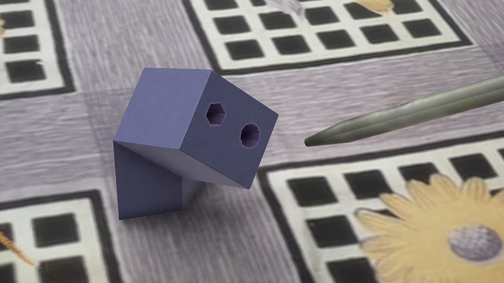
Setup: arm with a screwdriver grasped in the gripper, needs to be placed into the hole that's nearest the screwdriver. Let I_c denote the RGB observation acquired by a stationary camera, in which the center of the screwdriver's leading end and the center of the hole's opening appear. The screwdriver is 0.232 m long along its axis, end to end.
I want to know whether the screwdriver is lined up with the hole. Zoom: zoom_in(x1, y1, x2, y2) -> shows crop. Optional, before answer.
zoom_in(180, 0, 420, 240)
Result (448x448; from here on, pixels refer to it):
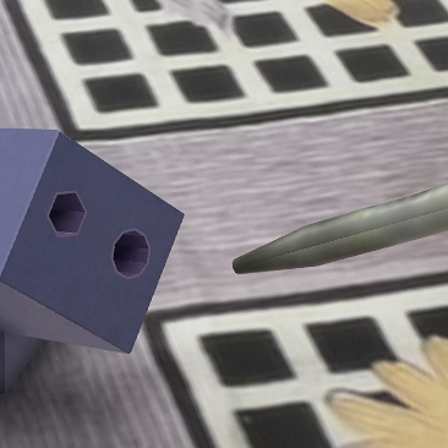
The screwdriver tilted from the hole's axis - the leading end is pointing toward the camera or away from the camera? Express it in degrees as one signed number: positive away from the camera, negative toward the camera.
-4
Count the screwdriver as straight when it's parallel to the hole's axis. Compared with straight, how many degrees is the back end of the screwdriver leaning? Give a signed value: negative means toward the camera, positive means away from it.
+4°
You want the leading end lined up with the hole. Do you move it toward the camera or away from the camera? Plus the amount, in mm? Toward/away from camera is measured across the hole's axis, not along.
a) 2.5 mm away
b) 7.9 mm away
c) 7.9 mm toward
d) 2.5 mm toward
a
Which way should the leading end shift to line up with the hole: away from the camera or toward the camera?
Away
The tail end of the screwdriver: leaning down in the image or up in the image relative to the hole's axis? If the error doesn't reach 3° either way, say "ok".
Up
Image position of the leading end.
[237, 266]
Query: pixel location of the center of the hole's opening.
[131, 253]
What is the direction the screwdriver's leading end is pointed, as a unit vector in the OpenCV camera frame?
[-0.71, 0.21, 0.67]
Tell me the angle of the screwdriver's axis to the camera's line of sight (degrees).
51°
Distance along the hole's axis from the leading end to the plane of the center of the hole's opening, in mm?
27.1 mm
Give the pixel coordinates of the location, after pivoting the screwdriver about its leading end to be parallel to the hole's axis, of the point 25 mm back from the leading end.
[364, 280]
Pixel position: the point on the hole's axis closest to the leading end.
[249, 266]
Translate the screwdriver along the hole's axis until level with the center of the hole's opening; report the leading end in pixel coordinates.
[119, 253]
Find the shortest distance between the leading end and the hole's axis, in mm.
2.5 mm
